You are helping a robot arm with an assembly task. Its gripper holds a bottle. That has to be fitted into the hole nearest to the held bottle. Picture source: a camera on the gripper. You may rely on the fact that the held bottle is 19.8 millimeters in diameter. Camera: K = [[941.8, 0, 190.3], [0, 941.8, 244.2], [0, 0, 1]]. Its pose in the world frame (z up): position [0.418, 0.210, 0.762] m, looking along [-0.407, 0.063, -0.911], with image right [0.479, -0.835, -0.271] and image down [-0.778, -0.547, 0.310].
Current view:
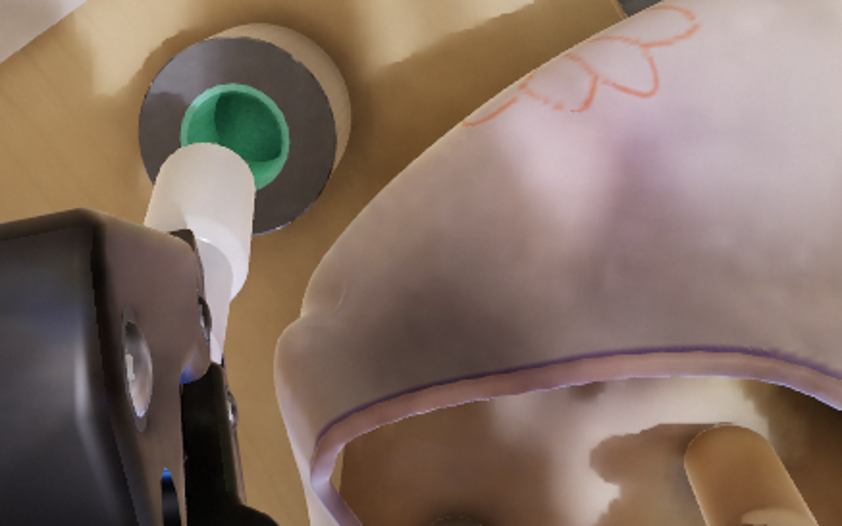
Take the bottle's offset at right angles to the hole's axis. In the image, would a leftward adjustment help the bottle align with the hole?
Yes
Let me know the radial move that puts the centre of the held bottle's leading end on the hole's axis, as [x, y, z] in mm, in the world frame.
[-7.5, 5.3, 0.0]
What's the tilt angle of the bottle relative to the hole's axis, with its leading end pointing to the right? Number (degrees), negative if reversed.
-10
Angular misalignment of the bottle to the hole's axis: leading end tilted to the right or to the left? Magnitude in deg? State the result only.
Left, 10 degrees
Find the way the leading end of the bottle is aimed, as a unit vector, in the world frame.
[0.10, 0.25, -0.96]
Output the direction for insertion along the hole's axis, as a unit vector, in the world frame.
[0.00, 0.00, -1.00]
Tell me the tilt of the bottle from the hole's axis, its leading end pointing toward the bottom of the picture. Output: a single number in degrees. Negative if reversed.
-12
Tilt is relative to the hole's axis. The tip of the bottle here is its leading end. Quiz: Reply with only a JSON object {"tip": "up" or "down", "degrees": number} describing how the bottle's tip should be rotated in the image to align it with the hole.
{"tip": "down", "degrees": 12}
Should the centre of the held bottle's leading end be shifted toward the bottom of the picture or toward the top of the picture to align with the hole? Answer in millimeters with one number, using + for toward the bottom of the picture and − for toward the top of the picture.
4
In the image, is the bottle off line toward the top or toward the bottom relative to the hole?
Toward the top
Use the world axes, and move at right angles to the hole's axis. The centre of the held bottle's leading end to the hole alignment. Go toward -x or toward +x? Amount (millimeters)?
-x, 7 mm
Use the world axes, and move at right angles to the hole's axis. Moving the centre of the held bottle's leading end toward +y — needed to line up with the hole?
Yes
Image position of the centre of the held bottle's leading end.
(206, 185)
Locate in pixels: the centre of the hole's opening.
(234, 139)
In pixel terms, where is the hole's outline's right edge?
(282, 142)
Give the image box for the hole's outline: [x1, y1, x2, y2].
[186, 90, 282, 187]
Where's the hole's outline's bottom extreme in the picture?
(233, 187)
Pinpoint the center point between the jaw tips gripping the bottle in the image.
(150, 306)
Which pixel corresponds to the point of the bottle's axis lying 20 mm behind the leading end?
(196, 235)
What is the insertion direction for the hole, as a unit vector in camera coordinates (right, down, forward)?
[0.27, -0.31, 0.91]
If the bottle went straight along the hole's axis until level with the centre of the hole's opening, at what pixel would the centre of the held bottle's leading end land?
(265, 127)
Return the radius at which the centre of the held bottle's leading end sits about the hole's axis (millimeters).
9 mm
